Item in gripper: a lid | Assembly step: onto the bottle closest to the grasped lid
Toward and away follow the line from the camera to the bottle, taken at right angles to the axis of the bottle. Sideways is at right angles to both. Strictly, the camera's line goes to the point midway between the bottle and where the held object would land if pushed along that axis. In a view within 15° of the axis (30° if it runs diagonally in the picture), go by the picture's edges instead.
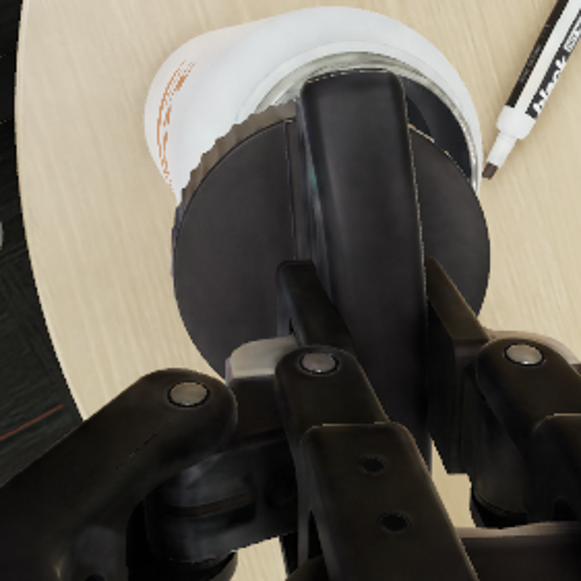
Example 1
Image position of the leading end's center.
[316, 238]

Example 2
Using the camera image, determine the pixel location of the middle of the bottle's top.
[370, 178]

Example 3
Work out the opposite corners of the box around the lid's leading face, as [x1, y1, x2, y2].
[171, 96, 459, 373]

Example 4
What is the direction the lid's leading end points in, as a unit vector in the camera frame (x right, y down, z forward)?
[-0.04, -0.18, 0.98]

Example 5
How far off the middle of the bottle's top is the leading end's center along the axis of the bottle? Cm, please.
1.59 cm

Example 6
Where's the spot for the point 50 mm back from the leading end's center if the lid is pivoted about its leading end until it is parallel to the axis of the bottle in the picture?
[384, 294]

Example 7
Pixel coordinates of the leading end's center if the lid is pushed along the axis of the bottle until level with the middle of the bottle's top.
[301, 226]

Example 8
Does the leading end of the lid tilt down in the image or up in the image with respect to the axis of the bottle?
up

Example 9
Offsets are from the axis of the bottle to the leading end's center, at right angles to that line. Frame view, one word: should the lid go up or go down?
up

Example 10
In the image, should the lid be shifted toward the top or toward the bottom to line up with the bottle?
Toward the top

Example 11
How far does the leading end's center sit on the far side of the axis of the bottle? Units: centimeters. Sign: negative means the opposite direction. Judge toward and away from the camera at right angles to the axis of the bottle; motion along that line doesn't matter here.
-0.92

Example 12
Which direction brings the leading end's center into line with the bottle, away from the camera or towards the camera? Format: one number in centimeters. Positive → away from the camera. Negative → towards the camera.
0.92
